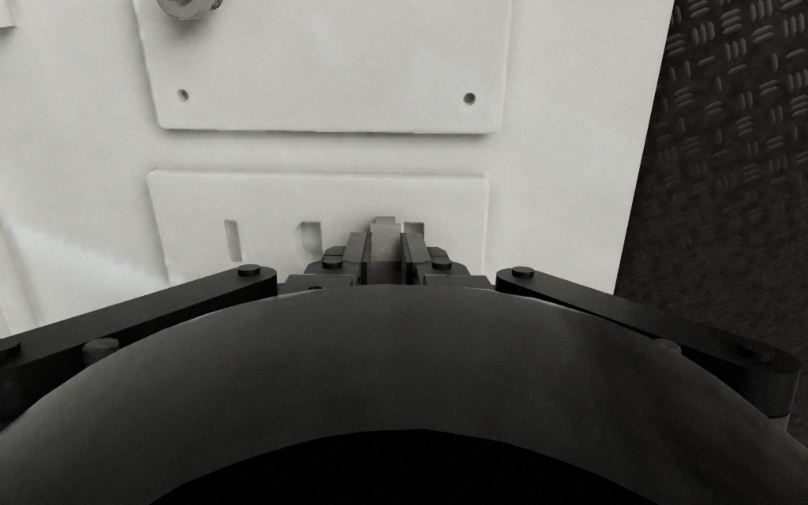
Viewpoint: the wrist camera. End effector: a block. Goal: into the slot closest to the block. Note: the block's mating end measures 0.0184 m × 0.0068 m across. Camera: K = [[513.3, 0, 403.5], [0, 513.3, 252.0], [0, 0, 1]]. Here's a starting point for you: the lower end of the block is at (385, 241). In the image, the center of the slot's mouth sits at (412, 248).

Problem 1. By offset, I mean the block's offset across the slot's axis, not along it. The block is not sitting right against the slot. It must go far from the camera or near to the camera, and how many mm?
Far from the camera, by 1.5 mm.
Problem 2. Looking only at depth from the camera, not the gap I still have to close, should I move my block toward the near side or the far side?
Toward the far side.
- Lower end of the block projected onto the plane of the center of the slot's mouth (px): (385, 239)
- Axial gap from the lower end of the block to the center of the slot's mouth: 1.0 mm
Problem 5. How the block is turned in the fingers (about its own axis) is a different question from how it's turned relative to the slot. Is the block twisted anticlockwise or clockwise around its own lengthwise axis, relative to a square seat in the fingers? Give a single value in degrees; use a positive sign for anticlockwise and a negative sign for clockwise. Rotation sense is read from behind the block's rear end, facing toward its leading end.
1
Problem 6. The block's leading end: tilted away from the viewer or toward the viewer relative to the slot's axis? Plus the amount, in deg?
Away, 1 deg
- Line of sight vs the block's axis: 24 deg
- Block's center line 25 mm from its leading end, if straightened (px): (377, 275)
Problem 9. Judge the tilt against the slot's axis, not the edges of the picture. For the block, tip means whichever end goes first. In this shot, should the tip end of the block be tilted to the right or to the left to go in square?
It should be tilted to the right.
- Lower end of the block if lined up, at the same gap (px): (412, 249)
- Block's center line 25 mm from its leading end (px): (386, 274)
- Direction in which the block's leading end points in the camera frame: [-0.04, -0.43, 0.90]
